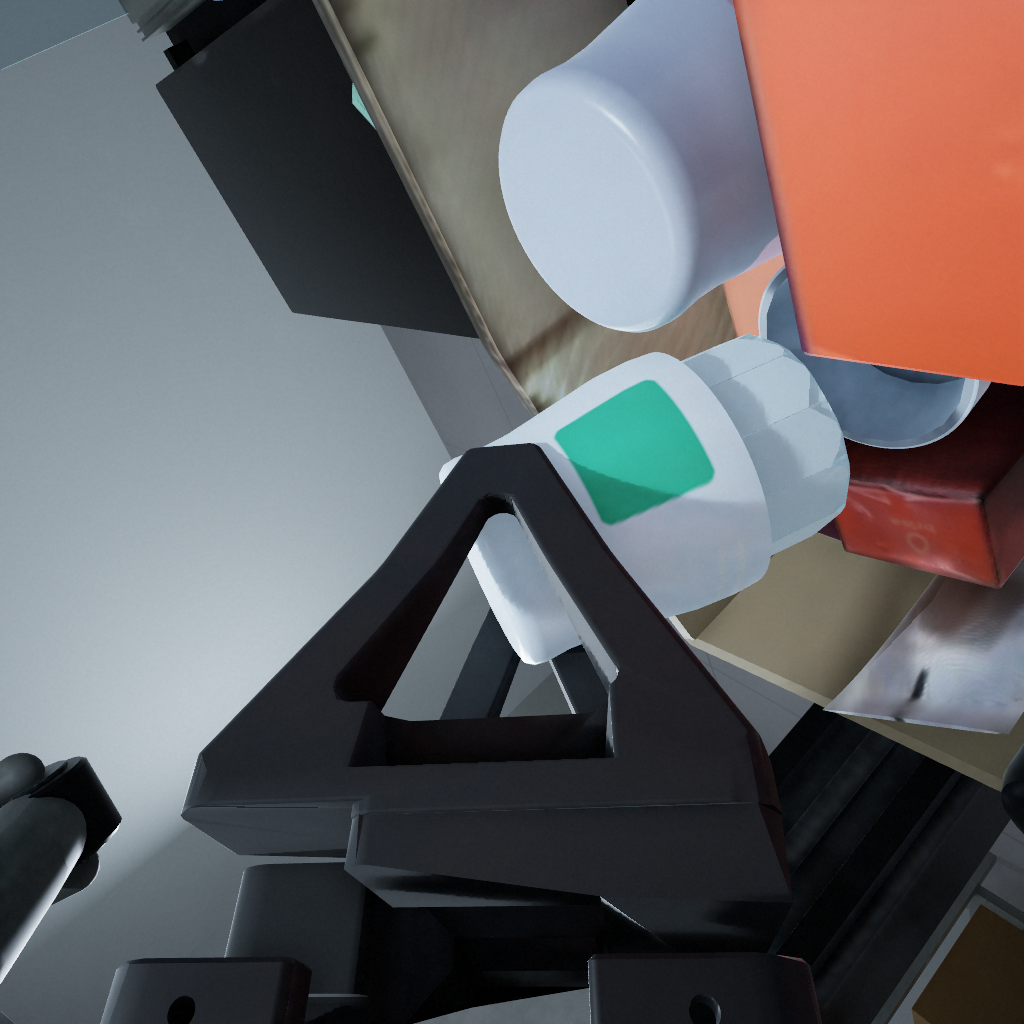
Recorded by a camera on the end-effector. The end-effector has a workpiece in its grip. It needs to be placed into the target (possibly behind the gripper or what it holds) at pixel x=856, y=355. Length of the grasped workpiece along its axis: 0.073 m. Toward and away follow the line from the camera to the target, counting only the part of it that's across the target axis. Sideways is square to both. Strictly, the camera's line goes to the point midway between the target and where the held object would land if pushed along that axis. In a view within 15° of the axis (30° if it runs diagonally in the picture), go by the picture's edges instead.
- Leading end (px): (777, 432)
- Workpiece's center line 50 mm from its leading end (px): (576, 524)
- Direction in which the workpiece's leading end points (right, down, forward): [0.90, -0.41, 0.14]
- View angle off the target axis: 45.5°
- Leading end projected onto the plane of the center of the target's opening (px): (850, 362)
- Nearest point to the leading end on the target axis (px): (782, 425)
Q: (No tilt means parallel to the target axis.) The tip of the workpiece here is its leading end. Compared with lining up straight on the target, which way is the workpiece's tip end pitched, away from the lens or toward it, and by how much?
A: Toward the lens, 7.6°
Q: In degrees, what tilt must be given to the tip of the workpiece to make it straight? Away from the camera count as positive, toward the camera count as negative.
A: +7.6°
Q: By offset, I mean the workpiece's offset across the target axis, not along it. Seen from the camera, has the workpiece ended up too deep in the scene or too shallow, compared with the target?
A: Too deep
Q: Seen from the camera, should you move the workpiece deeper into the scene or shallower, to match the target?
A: Shallower
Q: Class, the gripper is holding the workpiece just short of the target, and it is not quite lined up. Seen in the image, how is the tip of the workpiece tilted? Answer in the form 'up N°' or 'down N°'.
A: down 17.5°
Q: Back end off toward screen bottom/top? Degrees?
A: Toward screen top, 17.5°
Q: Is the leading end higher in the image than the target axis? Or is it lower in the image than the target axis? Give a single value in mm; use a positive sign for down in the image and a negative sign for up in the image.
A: 0.3
